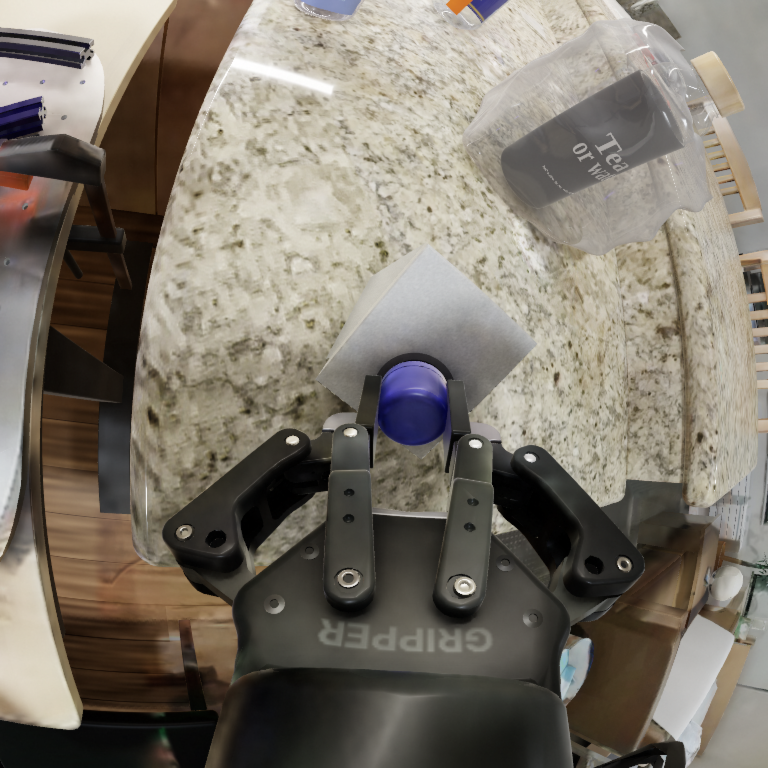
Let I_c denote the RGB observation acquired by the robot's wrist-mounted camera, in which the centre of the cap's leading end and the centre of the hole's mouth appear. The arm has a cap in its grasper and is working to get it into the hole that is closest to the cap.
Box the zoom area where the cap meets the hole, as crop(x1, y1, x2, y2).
crop(350, 330, 470, 450)
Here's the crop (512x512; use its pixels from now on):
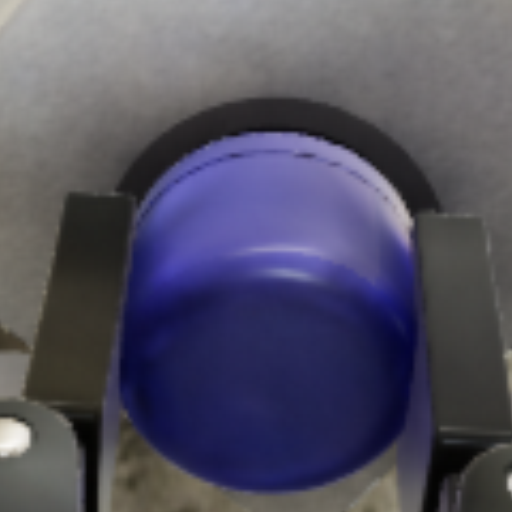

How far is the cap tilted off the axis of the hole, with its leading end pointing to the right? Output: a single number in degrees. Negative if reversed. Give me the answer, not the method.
0

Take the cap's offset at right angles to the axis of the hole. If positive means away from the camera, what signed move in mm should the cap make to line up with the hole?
+3.3 mm

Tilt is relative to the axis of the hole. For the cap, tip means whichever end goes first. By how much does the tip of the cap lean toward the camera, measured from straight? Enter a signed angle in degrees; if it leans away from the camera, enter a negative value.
10°

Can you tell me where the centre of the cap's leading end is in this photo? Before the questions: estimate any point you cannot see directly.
(273, 258)

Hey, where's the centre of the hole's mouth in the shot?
(274, 265)

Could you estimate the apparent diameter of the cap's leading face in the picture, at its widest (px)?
288 px

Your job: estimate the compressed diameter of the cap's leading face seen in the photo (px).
242 px

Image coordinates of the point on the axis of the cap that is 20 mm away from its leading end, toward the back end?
(269, 369)

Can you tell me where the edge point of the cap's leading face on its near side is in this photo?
(276, 130)

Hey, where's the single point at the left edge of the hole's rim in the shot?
(129, 261)

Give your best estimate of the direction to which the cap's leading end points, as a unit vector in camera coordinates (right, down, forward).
[0.08, -0.52, 0.85]

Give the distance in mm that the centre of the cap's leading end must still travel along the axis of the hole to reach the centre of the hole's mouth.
5.9 mm

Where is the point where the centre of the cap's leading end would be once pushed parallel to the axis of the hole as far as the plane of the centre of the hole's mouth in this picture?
(273, 237)
